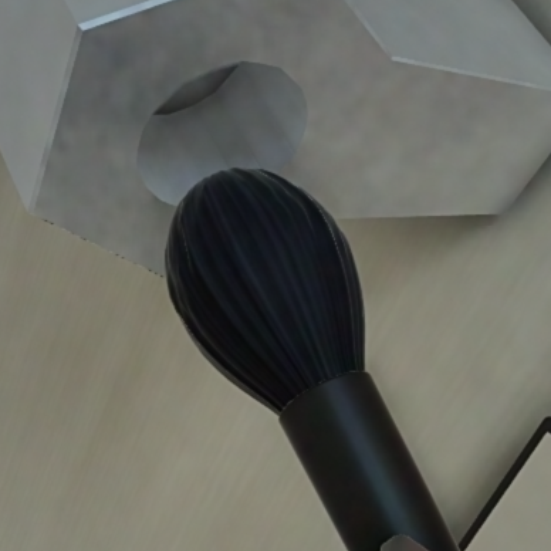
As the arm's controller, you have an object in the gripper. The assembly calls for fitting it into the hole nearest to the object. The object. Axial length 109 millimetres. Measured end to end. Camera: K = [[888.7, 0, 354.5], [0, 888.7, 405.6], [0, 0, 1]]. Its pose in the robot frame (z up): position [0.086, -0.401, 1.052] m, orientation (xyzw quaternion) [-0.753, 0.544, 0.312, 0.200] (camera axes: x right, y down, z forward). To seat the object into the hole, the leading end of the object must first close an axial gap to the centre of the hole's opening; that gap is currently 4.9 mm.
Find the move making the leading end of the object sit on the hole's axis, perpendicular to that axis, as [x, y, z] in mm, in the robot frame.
[4.4, -2.9, -1.4]
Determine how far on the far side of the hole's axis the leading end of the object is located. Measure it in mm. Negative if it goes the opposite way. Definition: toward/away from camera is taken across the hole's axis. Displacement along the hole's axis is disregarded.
2
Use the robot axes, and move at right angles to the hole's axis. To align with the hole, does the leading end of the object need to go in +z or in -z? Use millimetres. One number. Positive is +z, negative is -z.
-1
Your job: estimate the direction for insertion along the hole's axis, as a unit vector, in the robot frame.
[0.56, 0.83, 0.00]
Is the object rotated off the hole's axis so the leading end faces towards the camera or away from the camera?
towards
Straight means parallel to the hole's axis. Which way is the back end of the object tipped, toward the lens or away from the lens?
Away from the lens
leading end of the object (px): [214, 187]
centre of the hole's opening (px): [225, 140]
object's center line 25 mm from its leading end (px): [284, 321]
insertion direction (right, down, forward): [-0.46, -0.80, 0.39]
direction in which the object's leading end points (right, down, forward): [-0.45, -0.85, 0.28]
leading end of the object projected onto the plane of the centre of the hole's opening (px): [202, 165]
